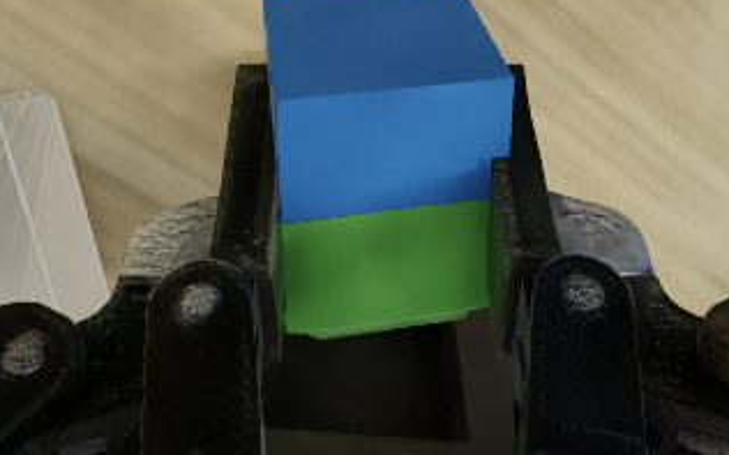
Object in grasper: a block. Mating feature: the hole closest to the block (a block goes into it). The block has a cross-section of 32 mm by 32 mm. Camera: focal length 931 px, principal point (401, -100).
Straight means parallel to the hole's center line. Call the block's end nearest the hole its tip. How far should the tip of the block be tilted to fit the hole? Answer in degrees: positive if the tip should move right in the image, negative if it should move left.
-8°
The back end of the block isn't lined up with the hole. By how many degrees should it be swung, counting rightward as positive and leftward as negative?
+8°
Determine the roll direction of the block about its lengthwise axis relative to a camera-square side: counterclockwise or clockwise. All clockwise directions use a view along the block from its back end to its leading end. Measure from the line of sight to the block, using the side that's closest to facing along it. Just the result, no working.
Counterclockwise
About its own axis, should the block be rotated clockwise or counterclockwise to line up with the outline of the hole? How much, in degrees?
Clockwise, 8°
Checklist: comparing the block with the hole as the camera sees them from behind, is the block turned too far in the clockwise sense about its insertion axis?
No
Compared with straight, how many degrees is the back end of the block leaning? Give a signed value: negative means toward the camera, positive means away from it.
-2°
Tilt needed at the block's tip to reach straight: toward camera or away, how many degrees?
Toward, 2°
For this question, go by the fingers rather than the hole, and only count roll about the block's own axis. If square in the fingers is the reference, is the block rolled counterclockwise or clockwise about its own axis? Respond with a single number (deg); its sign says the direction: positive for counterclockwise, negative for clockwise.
9
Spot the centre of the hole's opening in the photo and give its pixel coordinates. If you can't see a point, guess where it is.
(364, 349)
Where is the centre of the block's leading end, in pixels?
(378, 267)
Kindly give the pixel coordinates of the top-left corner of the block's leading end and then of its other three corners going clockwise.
(289, 222), (440, 204), (480, 319), (303, 344)
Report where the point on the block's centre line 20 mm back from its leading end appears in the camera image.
(378, 165)
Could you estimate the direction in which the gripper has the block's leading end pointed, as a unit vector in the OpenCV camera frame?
[-0.01, 0.94, 0.35]
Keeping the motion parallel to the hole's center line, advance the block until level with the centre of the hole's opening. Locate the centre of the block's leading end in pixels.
(363, 351)
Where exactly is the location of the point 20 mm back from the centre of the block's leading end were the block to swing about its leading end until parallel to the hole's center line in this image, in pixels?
(396, 165)
